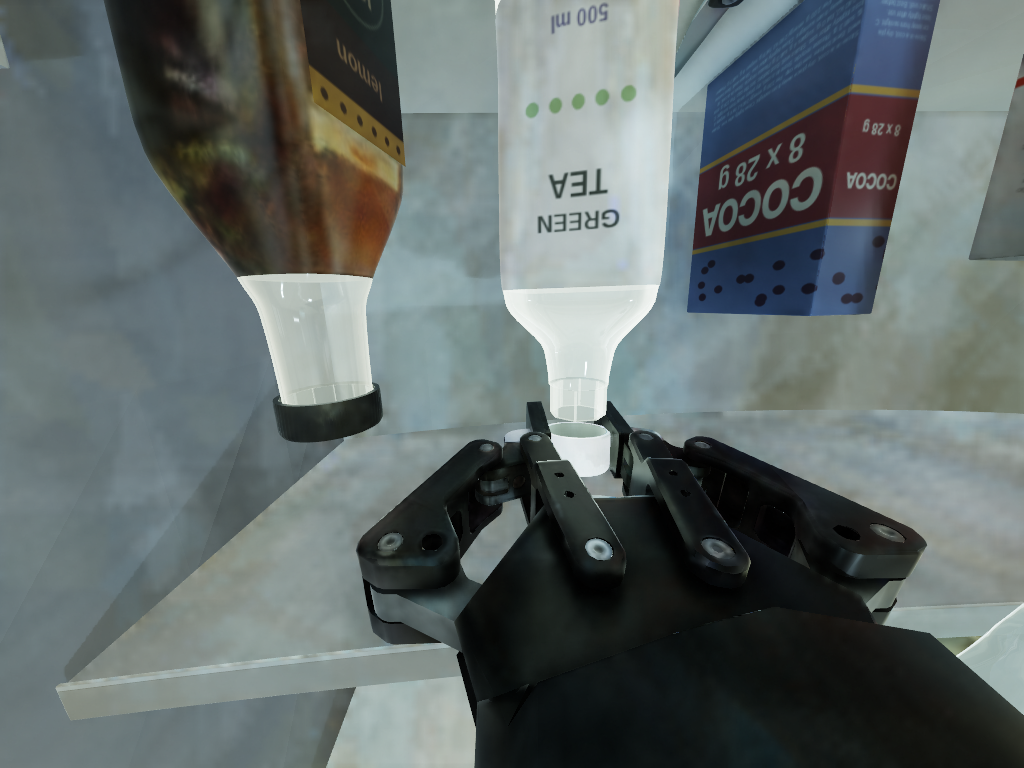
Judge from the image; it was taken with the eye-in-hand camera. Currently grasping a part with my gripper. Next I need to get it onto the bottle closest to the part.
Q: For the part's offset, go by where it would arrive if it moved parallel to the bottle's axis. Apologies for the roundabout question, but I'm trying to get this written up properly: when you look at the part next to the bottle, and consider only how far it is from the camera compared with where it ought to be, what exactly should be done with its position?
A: Move it farther from the camera

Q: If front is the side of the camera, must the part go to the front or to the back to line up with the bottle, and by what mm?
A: To the back, 2.3 mm.

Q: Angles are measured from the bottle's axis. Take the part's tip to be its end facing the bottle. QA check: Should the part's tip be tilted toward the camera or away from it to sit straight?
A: The tip should be tilted 6.8° toward the camera.

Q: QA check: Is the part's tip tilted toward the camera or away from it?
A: The tip is tilted 6.8° away from the camera.

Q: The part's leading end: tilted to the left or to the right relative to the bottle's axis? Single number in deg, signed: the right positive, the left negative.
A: -0.5

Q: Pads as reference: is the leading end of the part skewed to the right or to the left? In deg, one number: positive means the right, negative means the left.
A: 0.2

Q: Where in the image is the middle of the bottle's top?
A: [577, 412]

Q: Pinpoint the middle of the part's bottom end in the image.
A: [576, 429]

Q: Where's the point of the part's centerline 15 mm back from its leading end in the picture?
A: [575, 461]

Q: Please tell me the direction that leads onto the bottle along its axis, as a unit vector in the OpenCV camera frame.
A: [-0.02, -0.97, -0.23]

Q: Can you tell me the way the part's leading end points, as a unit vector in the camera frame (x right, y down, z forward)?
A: [-0.01, -0.99, -0.12]

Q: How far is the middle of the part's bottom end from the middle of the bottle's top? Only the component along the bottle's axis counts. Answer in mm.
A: 7.4 mm

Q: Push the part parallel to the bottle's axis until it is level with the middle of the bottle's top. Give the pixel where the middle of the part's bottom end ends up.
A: [576, 414]

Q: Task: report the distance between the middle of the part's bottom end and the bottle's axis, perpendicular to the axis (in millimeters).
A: 2.3 mm
